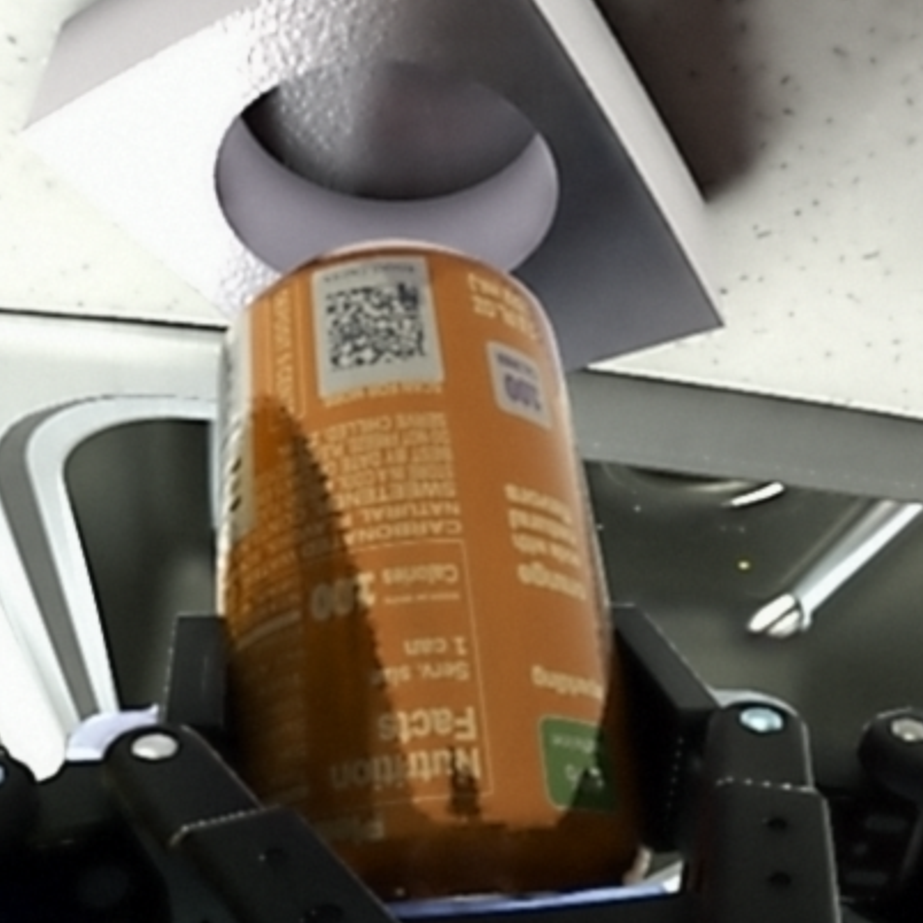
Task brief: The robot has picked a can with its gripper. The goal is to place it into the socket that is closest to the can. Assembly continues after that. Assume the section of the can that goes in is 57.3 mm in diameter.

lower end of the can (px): (382, 331)
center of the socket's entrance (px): (384, 194)
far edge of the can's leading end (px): (377, 411)
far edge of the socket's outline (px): (377, 302)
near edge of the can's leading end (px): (388, 235)
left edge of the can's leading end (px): (246, 336)
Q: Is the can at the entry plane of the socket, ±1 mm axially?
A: no
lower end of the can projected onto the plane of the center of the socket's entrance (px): (388, 239)
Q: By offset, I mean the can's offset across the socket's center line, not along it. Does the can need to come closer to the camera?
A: Yes.
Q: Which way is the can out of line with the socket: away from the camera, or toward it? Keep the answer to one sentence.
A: It is out of line away from the camera.
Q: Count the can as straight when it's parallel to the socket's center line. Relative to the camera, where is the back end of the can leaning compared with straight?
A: Toward the camera
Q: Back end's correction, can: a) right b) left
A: b
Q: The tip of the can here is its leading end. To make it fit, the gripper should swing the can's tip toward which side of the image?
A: Right
